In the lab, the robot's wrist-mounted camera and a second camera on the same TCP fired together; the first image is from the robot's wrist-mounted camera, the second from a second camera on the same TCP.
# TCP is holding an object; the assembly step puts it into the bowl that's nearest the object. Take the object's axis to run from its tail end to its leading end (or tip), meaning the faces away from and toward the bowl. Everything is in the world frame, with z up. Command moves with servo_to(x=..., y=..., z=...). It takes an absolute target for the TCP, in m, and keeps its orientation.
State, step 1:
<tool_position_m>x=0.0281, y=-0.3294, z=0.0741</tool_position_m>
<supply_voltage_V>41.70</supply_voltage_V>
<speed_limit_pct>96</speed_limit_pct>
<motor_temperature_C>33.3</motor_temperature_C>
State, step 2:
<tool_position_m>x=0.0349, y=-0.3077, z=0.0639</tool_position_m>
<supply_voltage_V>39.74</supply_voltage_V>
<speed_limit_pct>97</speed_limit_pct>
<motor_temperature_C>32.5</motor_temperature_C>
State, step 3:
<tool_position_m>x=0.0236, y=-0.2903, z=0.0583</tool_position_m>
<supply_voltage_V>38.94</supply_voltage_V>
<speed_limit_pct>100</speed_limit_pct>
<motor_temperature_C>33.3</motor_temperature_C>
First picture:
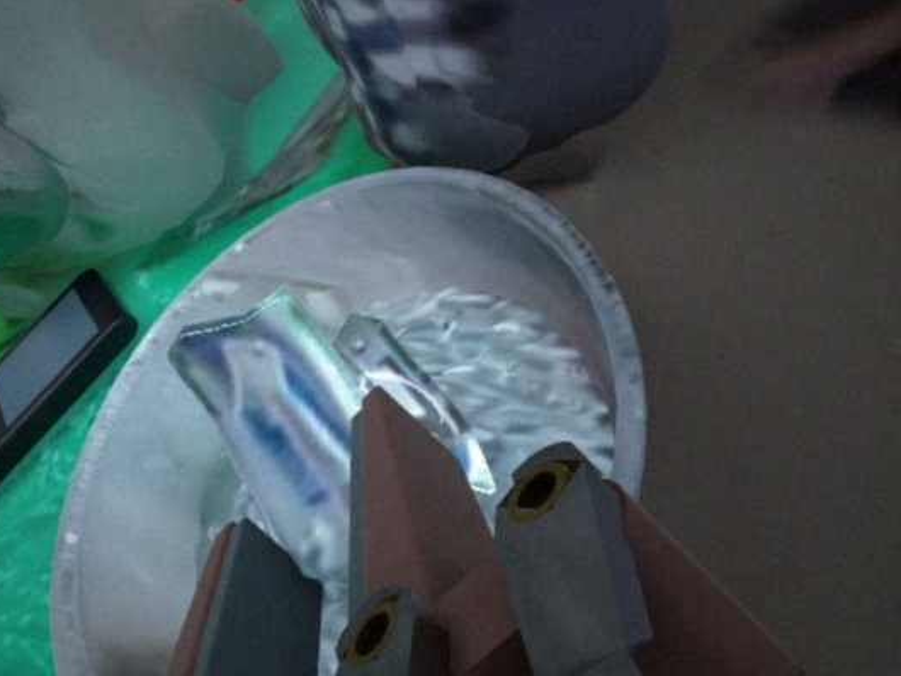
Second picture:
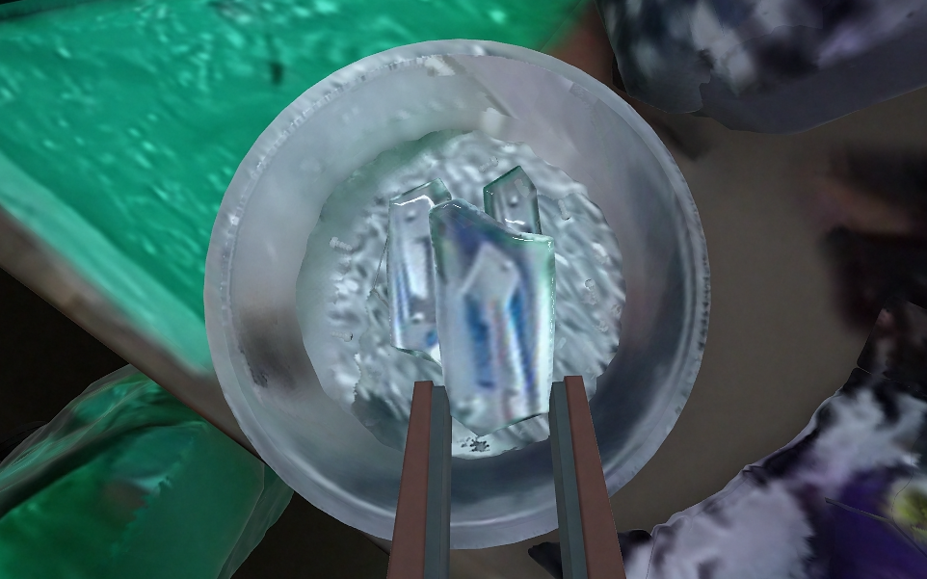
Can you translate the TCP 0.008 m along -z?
servo_to(x=0.0236, y=-0.2903, z=0.0503)
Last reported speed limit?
100%
